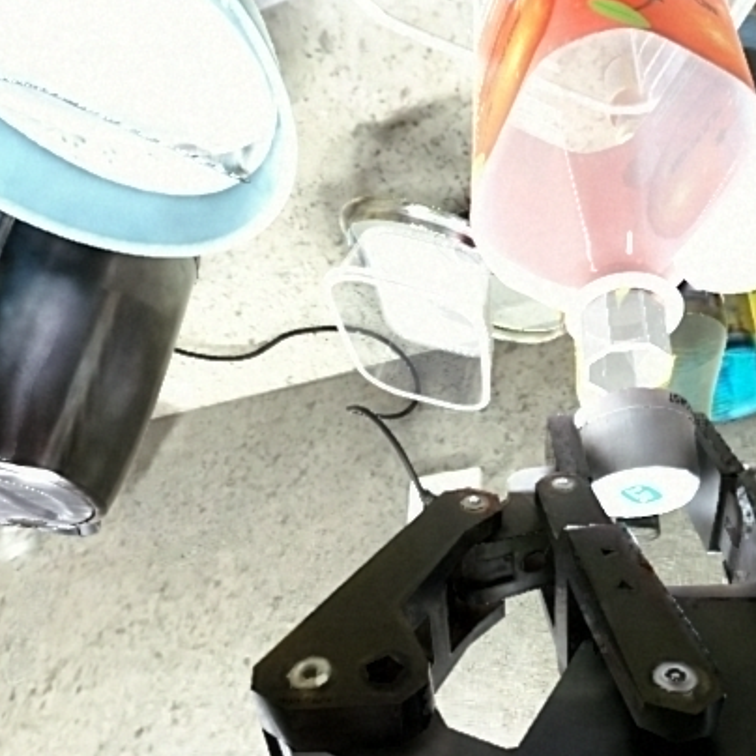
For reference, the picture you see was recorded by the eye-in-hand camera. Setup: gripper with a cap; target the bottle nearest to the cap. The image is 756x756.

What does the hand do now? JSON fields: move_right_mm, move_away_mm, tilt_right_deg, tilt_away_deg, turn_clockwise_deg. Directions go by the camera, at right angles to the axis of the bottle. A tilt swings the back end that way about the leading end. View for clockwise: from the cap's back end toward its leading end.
{"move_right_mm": -0.1, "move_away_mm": -0.4, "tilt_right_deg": -1, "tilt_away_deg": 0, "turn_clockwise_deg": 0}
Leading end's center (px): (631, 419)
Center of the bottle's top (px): (625, 371)
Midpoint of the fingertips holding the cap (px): (622, 446)
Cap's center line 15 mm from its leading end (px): (638, 469)
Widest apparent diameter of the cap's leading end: 120 px
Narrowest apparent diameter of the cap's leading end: 59 px
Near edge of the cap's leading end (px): (627, 386)
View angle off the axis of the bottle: 55.6 deg
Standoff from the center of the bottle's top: 15.0 mm
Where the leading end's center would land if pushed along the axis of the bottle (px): (626, 372)
